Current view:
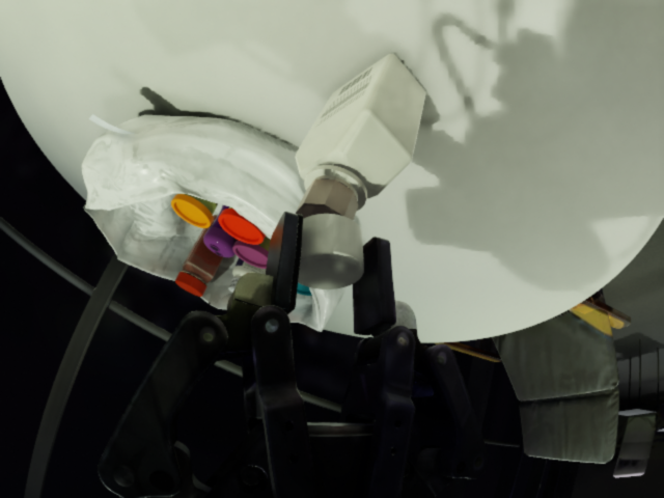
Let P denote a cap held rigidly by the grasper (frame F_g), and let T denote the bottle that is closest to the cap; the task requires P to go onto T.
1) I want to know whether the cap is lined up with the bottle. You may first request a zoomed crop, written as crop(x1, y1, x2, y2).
crop(260, 160, 400, 300)
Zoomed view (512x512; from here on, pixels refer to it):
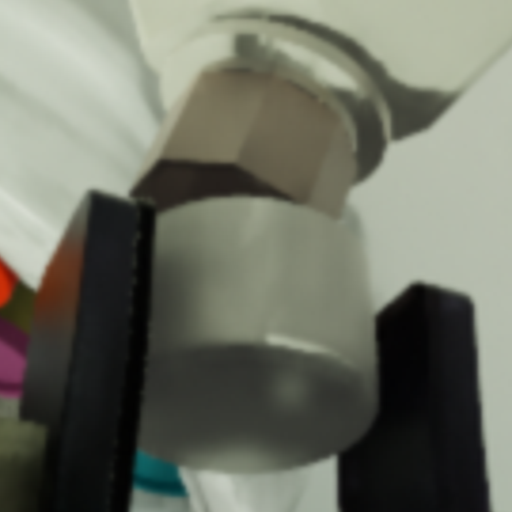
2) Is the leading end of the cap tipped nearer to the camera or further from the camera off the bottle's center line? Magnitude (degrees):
Further, 9°
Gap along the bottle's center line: 6 mm
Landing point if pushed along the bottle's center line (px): x=259, y=238
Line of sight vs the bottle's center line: 58°
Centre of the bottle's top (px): x=225, y=226
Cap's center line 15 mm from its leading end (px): x=241, y=392
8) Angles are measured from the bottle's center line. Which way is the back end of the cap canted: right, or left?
It's canted right.
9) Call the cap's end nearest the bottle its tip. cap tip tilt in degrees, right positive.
-17
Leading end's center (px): x=242, y=281
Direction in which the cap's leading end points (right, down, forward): [-0.01, -0.83, 0.56]
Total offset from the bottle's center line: 4 mm
